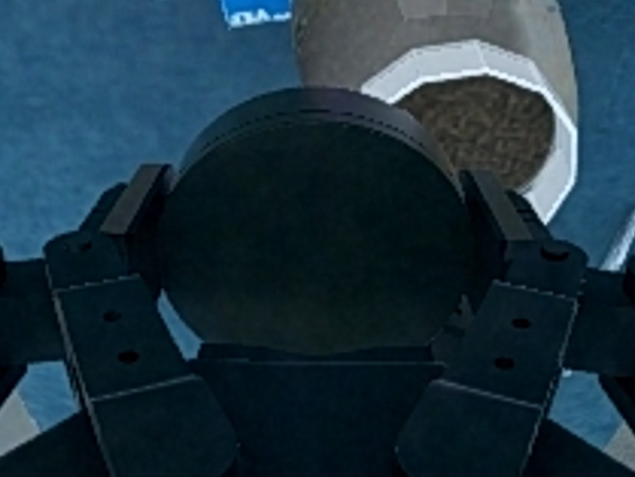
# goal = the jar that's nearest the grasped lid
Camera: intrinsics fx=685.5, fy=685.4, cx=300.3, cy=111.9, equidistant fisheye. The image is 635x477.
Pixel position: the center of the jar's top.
(462,175)
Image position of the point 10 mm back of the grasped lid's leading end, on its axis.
(315,248)
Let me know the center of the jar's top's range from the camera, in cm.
16.5 cm
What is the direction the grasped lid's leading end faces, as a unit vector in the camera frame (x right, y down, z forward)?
[0.03, -0.40, 0.92]
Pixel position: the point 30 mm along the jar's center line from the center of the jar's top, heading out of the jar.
(485,264)
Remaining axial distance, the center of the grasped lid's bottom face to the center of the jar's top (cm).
1.46 cm
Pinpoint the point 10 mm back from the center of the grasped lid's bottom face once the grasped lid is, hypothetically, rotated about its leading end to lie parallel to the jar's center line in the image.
(314,254)
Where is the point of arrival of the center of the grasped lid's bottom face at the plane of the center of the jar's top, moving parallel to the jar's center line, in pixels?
(316,182)
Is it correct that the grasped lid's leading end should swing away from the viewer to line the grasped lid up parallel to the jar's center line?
no
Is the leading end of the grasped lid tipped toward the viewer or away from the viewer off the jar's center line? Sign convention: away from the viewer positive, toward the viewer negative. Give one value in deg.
8
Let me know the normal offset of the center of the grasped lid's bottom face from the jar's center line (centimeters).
3.50
